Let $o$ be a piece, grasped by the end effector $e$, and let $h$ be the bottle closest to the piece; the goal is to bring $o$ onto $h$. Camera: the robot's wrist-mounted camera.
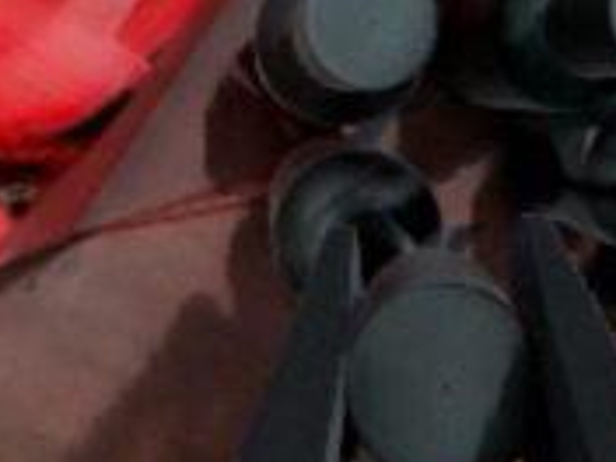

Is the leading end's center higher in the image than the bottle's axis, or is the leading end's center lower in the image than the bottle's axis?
lower

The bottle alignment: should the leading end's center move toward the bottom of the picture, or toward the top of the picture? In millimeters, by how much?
up, 3 mm

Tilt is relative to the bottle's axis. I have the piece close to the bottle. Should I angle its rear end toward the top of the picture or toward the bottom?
Bottom

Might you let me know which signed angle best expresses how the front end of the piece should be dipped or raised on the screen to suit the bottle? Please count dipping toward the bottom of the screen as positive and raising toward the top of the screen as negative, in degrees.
-5°
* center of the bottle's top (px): [390, 278]
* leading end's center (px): [432, 320]
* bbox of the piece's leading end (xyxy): [360, 246, 505, 394]
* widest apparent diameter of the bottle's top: 59 px
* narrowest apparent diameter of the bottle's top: 55 px
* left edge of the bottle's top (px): [361, 279]
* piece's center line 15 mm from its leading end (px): [438, 350]
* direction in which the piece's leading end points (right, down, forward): [0.03, 0.06, 1.00]
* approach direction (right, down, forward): [-0.18, -0.03, 0.98]
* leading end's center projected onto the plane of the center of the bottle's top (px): [414, 296]
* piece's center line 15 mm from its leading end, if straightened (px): [463, 361]
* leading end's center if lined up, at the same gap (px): [405, 300]
